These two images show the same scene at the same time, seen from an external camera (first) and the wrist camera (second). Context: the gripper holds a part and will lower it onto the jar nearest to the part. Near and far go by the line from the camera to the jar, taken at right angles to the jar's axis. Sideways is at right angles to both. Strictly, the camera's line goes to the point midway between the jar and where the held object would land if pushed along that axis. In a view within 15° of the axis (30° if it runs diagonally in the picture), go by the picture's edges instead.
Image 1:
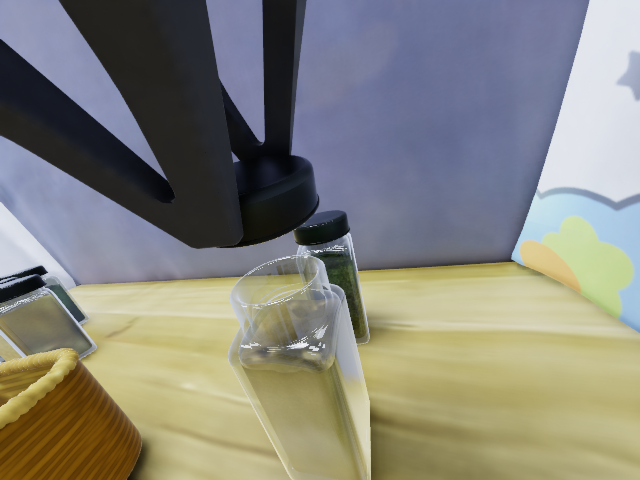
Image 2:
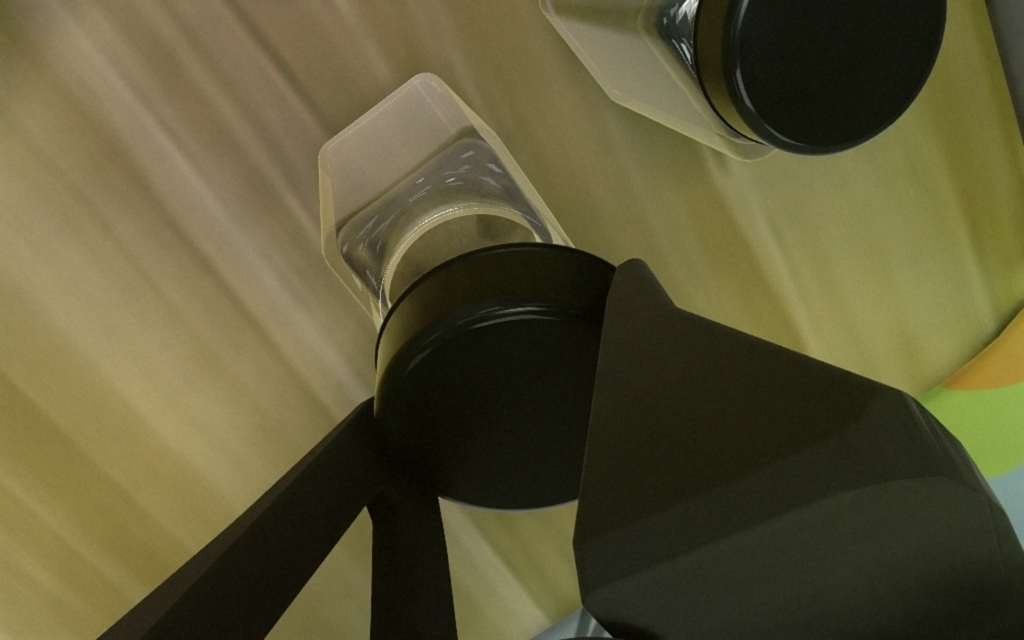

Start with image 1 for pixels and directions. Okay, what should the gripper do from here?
Swing the part's rear end 18° further from the camera, pivoting on its leading end. Shift the part 0.1 cm to the left. Then guide it straight on.
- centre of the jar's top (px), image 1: (277, 275)
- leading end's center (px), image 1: (259, 210)
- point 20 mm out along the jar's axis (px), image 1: (261, 227)
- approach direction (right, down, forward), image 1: [0.23, 0.92, 0.32]
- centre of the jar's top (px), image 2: (477, 300)
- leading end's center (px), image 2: (518, 358)
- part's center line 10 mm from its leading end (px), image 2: (524, 405)
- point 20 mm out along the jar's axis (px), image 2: (499, 346)
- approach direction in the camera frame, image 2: [-0.21, -0.39, 0.89]
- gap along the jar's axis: 2.6 cm
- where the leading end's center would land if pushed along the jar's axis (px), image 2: (487, 296)
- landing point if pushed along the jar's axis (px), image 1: (280, 272)
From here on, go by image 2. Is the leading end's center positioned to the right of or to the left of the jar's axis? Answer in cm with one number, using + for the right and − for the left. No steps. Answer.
0.2
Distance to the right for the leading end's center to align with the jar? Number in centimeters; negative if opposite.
-0.2
